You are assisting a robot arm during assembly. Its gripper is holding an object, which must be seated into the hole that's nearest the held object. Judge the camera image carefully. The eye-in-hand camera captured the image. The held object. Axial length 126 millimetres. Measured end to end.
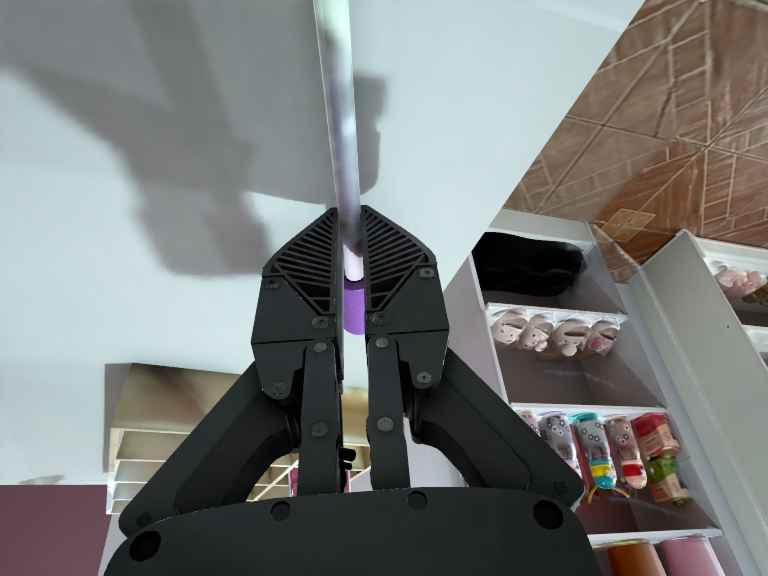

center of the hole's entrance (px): (354, 272)

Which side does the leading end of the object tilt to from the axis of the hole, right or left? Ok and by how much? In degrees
1° left

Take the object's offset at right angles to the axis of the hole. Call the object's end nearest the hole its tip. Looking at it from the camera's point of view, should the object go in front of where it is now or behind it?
behind

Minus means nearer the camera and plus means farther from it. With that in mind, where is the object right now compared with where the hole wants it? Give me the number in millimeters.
-2.6 mm
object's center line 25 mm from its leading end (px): (352, 241)

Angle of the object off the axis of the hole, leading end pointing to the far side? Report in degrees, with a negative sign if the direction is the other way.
0
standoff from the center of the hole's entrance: 0.8 mm
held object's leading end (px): (355, 275)
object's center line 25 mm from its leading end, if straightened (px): (351, 240)
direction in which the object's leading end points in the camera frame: [0.00, 0.57, 0.82]
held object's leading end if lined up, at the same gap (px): (354, 271)
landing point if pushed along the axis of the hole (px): (355, 276)
